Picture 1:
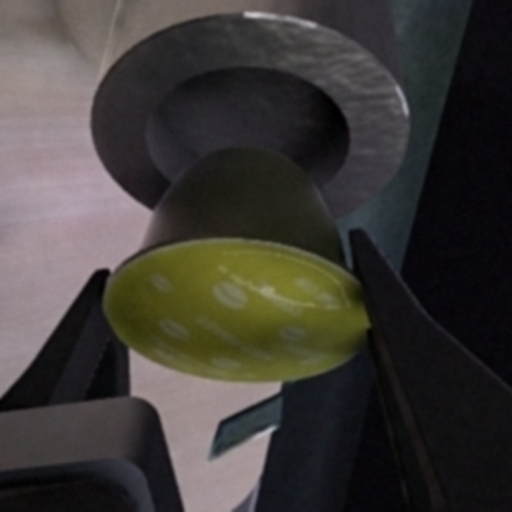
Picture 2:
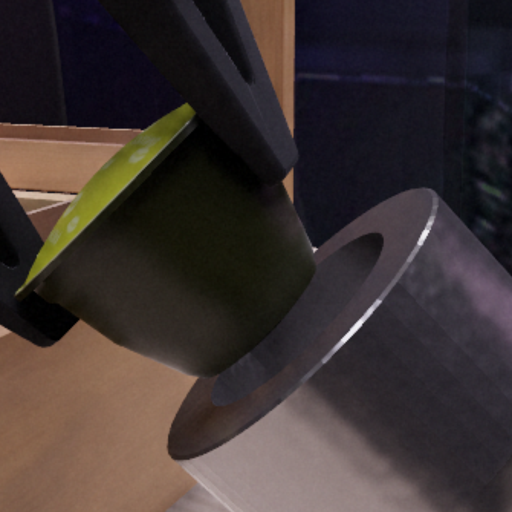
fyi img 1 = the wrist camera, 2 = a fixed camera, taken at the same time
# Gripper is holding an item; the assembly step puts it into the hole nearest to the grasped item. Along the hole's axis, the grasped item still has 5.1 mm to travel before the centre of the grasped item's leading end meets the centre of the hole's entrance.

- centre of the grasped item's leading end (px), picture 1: (245, 186)
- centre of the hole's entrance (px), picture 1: (247, 144)
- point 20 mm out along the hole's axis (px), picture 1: (243, 214)
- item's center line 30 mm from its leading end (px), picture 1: (238, 299)
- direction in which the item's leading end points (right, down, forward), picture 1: [0.08, -0.74, 0.66]
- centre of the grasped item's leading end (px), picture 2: (262, 323)
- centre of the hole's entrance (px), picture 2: (295, 317)
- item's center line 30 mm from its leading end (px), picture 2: (143, 206)
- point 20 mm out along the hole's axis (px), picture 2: (221, 242)
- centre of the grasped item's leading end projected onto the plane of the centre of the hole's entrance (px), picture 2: (282, 342)
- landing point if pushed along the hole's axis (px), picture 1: (245, 170)
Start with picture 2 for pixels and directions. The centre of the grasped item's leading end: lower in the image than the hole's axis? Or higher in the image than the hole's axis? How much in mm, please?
lower, 5.2 mm
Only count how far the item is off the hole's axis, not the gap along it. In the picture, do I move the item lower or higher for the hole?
Move it higher in the picture.
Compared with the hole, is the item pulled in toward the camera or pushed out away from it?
Pulled in
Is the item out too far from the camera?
No
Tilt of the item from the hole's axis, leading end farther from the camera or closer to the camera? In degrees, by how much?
closer, 1°
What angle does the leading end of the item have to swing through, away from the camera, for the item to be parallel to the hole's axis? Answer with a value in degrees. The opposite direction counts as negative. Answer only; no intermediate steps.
1
